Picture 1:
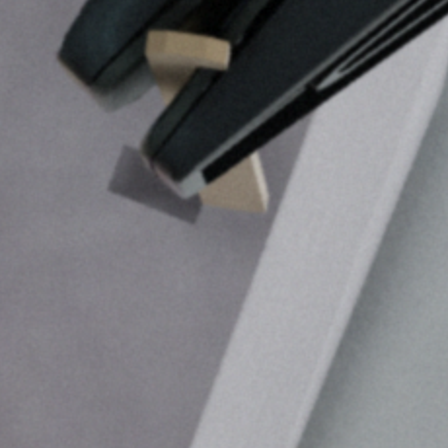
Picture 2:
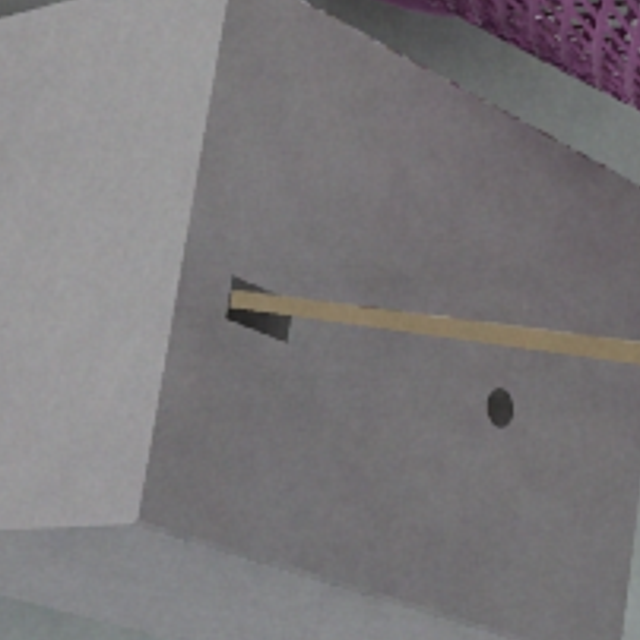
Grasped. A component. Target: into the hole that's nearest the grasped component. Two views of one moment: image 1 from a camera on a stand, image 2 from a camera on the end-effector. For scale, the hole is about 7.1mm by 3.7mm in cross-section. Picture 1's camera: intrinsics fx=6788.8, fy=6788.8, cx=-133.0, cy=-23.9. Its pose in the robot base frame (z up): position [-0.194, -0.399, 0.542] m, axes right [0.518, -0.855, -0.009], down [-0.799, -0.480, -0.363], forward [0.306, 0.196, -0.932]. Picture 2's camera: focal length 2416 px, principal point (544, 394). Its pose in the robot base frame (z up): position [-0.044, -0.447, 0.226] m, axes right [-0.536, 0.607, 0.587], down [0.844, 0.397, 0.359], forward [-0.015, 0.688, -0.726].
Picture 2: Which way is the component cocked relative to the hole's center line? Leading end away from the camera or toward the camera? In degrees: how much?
away, 10 deg
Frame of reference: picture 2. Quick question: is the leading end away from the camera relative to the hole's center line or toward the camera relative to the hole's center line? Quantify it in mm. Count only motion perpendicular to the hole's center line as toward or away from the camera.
toward, 6.9 mm
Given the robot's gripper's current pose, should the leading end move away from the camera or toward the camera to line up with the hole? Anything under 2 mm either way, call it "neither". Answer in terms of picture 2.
away
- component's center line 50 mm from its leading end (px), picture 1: (216, 138)
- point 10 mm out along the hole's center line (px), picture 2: (345, 299)
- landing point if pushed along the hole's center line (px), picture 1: (250, 195)
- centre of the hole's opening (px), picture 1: (159, 184)
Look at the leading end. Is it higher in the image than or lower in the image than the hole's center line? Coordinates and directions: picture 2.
higher
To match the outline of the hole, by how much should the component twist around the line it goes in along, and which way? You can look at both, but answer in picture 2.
Clockwise, 13°.
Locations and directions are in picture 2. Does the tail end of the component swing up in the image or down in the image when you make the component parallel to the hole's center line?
up
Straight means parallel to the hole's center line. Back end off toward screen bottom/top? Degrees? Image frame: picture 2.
Toward screen bottom, 9°
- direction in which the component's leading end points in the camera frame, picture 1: [0.08, 0.12, 0.99]
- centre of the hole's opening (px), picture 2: (260, 309)
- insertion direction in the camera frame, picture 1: [0.24, -0.04, 0.97]
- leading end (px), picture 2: (245, 299)
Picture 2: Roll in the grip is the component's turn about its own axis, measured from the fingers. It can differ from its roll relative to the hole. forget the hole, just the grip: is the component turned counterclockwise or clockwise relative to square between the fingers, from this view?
counterclockwise
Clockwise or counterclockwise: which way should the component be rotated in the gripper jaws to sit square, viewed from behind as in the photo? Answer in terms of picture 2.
Clockwise
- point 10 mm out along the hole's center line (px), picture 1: (131, 193)
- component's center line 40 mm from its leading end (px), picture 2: (582, 344)
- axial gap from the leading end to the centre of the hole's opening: 5.7 mm
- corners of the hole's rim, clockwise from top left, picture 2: (232, 275), (293, 301), (287, 343), (225, 318)
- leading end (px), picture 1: (235, 200)
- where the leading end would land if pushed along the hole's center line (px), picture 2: (197, 305)
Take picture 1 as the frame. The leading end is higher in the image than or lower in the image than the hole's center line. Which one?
lower
